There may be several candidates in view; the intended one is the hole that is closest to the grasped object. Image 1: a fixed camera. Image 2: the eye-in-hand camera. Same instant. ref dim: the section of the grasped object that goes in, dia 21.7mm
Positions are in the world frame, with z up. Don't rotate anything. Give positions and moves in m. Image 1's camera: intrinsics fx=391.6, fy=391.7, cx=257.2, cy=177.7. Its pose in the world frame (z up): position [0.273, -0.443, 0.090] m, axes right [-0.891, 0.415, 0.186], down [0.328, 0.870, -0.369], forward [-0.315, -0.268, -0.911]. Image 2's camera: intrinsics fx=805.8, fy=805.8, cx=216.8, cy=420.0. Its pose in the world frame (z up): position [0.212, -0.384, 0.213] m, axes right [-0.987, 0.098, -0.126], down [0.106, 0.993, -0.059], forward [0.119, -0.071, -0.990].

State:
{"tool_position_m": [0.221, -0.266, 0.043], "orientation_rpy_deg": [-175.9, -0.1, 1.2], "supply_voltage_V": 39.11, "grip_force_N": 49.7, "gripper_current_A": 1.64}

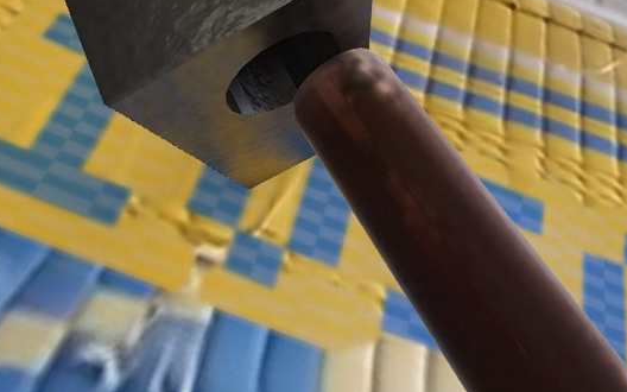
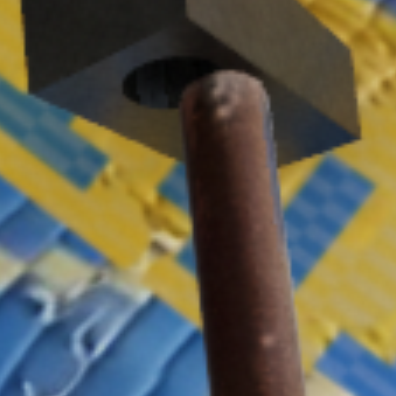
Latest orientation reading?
[-175.9, -0.1, 1.2]
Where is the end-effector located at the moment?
[0.221, -0.266, 0.043]
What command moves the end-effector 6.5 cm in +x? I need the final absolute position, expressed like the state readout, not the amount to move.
[0.286, -0.266, 0.043]
